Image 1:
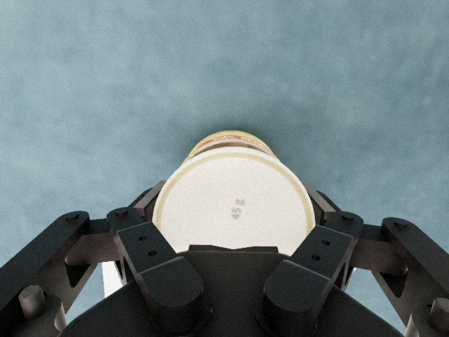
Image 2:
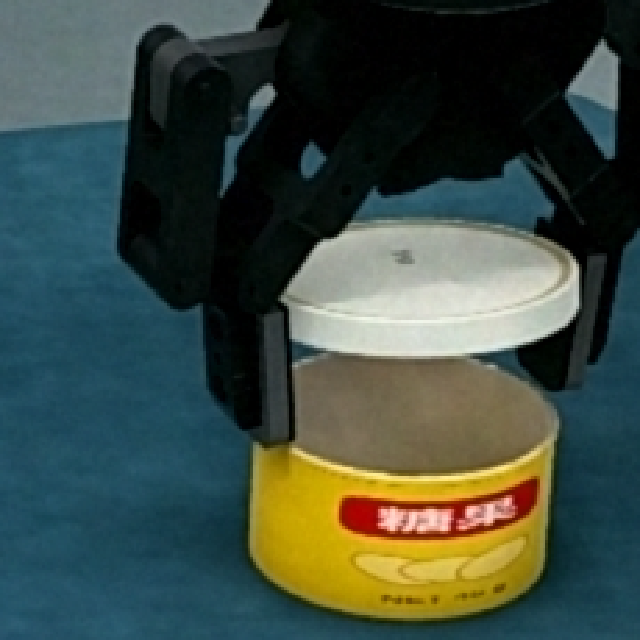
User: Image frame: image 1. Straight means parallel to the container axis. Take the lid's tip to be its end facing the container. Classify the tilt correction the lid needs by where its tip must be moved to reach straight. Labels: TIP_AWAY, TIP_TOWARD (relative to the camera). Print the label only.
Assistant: TIP_TOWARD
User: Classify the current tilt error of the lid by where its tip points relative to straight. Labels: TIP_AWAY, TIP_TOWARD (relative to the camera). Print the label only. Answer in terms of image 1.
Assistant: TIP_AWAY
